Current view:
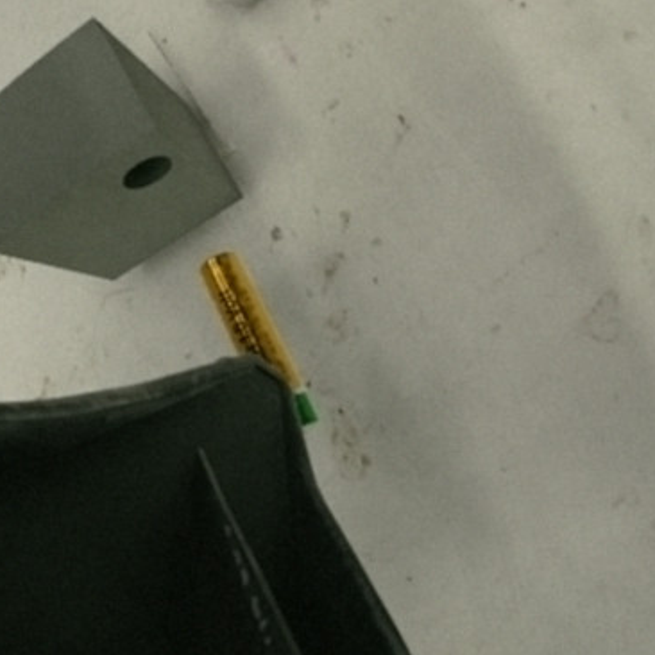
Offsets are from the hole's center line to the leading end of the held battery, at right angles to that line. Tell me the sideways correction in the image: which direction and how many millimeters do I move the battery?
Left, 4.8 mm

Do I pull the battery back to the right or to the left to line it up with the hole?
left

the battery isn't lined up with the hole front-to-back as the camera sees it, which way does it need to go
forward, toward the camera

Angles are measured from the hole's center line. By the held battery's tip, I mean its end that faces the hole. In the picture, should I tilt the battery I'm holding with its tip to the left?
Yes

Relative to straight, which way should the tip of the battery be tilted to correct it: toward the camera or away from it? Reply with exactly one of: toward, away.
toward

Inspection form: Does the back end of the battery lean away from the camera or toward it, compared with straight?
The back end leans 10° toward the camera.

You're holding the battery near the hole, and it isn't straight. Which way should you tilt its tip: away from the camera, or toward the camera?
toward
